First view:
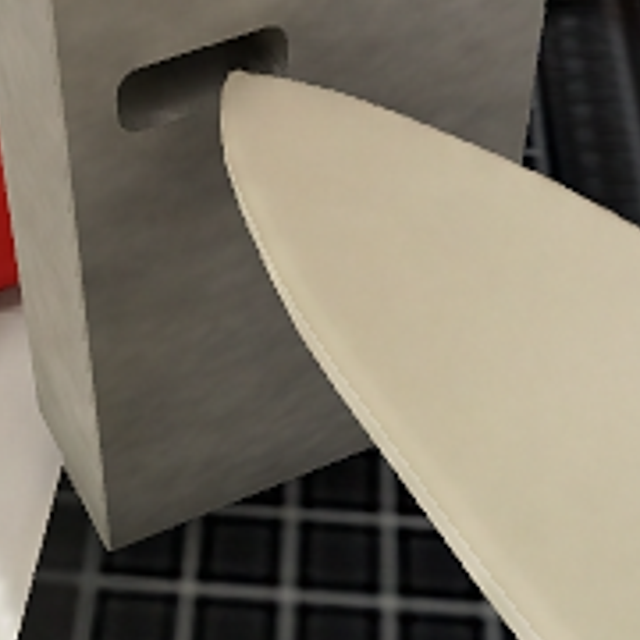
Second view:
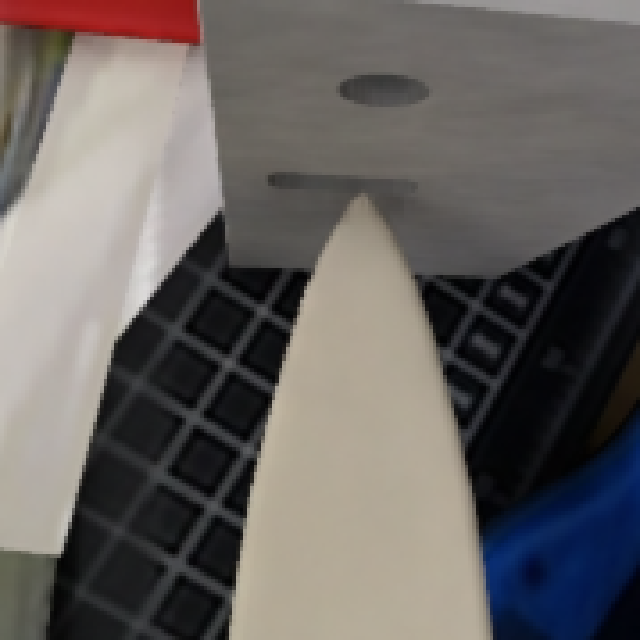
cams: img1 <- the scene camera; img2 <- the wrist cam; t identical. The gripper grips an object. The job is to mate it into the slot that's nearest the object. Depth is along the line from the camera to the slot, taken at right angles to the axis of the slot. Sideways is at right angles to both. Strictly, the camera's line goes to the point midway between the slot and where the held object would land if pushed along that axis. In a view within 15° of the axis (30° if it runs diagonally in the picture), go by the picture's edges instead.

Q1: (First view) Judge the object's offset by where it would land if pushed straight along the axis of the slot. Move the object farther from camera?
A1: No
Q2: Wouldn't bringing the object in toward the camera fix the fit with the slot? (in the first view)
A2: Yes
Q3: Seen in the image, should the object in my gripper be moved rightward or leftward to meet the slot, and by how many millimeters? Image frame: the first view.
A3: Leftward, 1 mm
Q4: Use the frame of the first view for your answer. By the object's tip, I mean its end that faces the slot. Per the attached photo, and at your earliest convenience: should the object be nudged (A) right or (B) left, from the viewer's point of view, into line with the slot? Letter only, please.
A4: B
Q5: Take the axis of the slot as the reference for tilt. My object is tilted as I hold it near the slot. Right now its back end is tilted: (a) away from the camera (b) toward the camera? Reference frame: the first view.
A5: b
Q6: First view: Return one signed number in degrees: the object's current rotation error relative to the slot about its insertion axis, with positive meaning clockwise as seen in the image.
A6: -8
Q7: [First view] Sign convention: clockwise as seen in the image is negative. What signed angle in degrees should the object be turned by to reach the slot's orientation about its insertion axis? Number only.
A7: -8
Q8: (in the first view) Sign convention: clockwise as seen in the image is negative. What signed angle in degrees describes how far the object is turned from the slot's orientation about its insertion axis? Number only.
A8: 8
